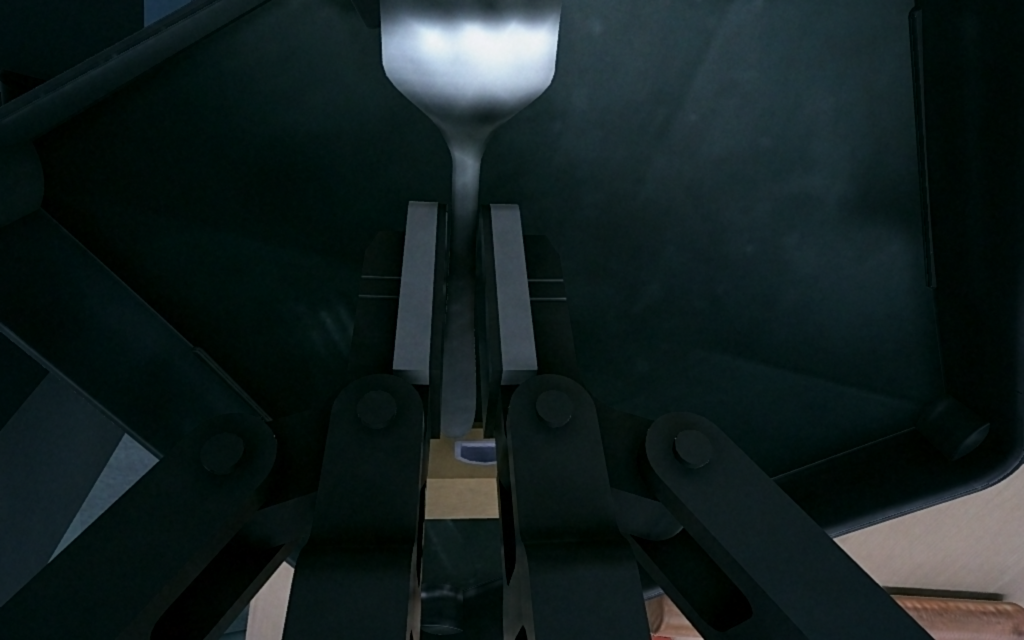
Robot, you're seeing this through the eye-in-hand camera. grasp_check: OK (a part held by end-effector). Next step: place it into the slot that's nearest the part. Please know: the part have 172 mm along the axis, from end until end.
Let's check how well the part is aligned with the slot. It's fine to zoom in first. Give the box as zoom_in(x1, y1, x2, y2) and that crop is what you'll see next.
zoom_in(360, 370, 520, 530)
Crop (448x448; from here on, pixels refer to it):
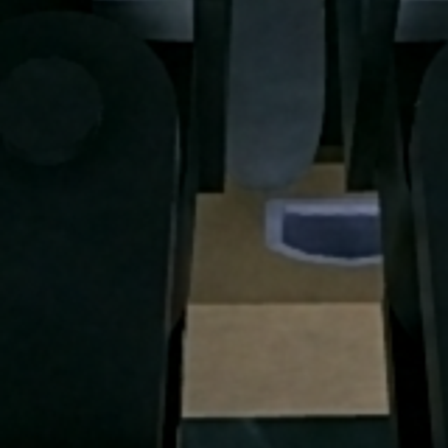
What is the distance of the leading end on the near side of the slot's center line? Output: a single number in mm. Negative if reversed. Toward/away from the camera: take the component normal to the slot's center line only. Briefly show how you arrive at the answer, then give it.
Leading end at [266, 183], slot at [348, 232]
Gap along the axis ≈ 3.6 mm
Pushed straight in, it lands at [265, 197]
Its miss has a component of 23.6 px to the far side
Scale that way ≈ 8.44 px/mm
Offset = 23.6 / 8.44 = 2.8 mm
Final answer: -2.8
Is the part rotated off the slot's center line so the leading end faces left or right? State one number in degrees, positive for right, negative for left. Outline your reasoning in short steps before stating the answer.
Leading end at [266, 183]
30 mm back along its center line: [273, 55]
If it were straight, that would be at [278, 58]
The difference has a component of 5.7 px left
At about 10.42 px/mm, that's 5.7 / 10.42 = 0.5 mm
Its rear end leans asin(0.5 / 30) = 1° that way, so its leading end points right
Final answer: 1
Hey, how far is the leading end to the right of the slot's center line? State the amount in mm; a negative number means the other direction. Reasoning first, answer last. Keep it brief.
Leading end at [266, 183], slot at [348, 232]
Gap along the axis ≈ 3.6 mm
Pushed straight in, it lands at [265, 197]
Its miss has a component of 87.4 px left
Scale that way ≈ 8.95 px/mm
Offset = 87.4 / 8.95 = 9.8 mm
Final answer: -9.8
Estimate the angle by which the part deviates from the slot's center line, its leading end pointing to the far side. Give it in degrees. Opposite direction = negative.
0
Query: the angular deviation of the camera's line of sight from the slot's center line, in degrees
22
